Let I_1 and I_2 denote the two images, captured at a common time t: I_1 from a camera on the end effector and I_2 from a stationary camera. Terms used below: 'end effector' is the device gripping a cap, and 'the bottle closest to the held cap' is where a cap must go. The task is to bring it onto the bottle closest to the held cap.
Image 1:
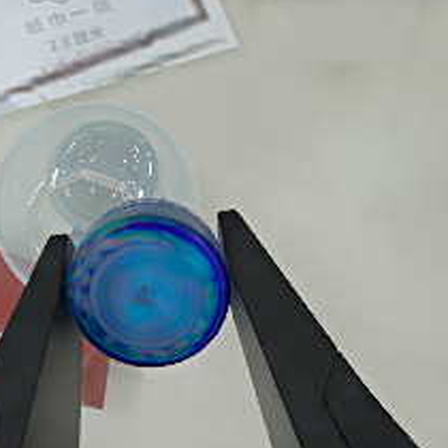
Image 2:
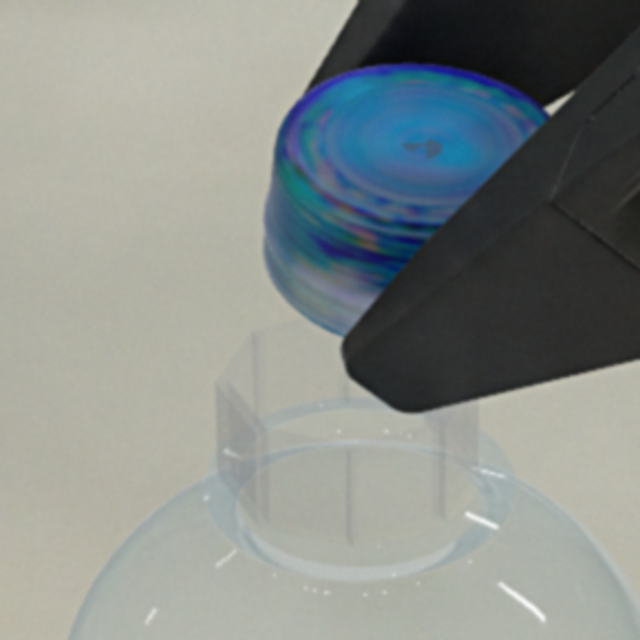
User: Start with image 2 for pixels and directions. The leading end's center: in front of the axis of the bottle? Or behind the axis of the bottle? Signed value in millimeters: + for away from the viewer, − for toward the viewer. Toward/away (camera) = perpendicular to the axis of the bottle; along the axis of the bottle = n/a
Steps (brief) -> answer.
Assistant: Image 2: leading end at (412, 261), bottle at (347, 377)
Image 1: leading end at (148, 268), bottle at (84, 231)
Let g be the gap along the axis, d the offset away from image 2's camera, and s the offset to the right in image 2
s ≈ 7.0 mm
In image 2 it looks 12.3 mm out along the axis: 0.83 g + 0.55 d = 12.3
In image 1 it looks 16.4 mm across the axis (right is positive): 0.94 d + 0.34 s = 16.4
Solving: g = 4.9 mm, d = 14.9 mm
Final answer: +14.9

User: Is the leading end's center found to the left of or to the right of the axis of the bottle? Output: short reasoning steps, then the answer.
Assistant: Leading end at (412, 261), bottle at (347, 377)
Gap along the axis ≈ 5.0 mm
Pushed straight on, it lands at (412, 301)
Its miss has a component of 66.0 px to the right
Scale that way ≈ 9.41 px/mm
Offset = 66.0 / 9.41 = 7.0 mm
Final answer: Right

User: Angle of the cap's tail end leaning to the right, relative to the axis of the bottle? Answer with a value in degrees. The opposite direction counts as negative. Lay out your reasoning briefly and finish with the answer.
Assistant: Leading end at (412, 261)
10 mm back along its center line: (421, 186)
If it were straight, that would be at (413, 181)
The difference has a component of 8.1 px to the right
At about 9.46 px/mm, that's 8.1 / 9.46 = 0.9 mm
Its tail end leans asin(0.9 / 10) = 5° that way, so its leading end points to the left
Final answer: +5

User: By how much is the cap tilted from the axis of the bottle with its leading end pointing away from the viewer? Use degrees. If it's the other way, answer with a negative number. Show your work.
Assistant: Leading end at (412, 261)
10 mm back along its center line: (421, 186)
If it were straight, that would be at (413, 181)
The difference has a component of 4.5 px toward the viewer
At about 4.91 px/mm, that's 4.5 / 4.91 = 0.9 mm
Its tail end leans asin(0.9 / 10) = 5° that way, so its leading end points away from the viewer
Final answer: +5

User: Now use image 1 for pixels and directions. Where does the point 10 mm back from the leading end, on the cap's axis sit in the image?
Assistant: (147, 286)

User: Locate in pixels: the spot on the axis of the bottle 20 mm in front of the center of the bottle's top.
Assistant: (75, 252)

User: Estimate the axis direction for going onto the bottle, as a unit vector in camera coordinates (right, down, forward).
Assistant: [0.03, -0.16, 0.99]

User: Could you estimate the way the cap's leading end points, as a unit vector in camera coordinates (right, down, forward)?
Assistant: [0.12, -0.25, 0.96]

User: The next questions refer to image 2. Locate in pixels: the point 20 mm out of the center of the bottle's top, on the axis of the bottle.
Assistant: (345, 215)

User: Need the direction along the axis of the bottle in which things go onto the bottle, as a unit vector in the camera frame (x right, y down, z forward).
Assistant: [0.02, 0.82, 0.57]

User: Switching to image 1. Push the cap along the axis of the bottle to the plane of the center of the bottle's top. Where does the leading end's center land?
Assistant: (147, 262)
